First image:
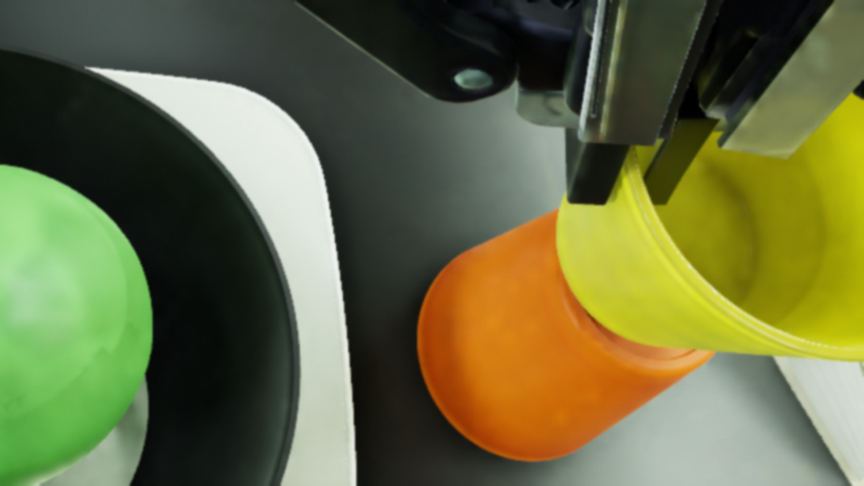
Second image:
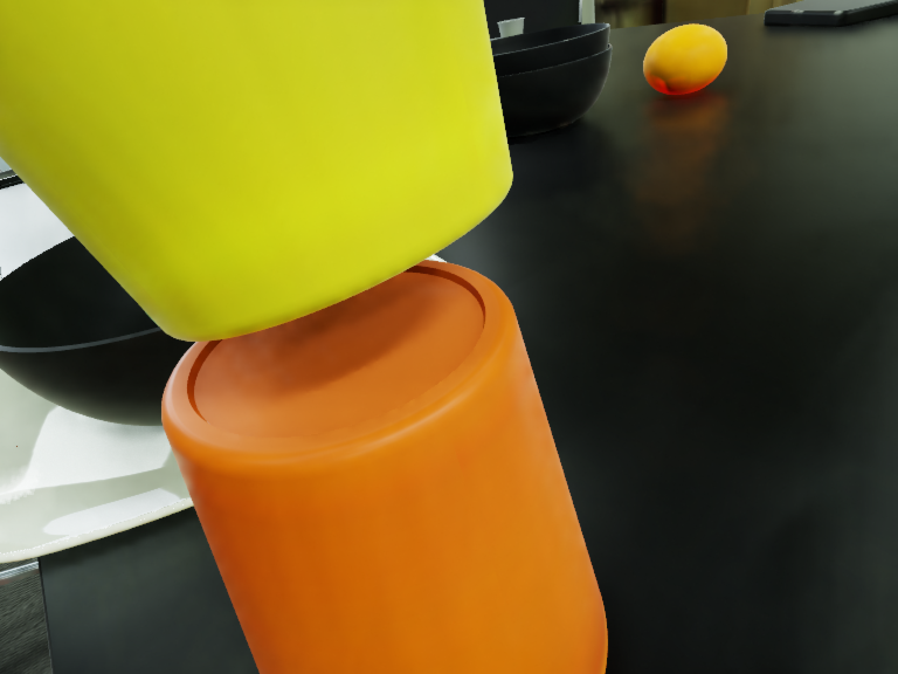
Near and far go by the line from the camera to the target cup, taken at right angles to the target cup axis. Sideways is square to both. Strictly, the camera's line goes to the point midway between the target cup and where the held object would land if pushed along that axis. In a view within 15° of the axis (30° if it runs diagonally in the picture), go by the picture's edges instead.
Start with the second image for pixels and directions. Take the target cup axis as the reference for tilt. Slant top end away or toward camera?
toward
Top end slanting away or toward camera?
away
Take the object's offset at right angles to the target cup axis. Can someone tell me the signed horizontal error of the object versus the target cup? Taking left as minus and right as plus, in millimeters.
+4.7 mm
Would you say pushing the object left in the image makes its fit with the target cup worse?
No
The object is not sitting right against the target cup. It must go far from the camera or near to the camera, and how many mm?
Near to the camera, by 4.4 mm.
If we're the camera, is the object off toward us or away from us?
away from us
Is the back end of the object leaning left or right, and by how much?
Left, 9°
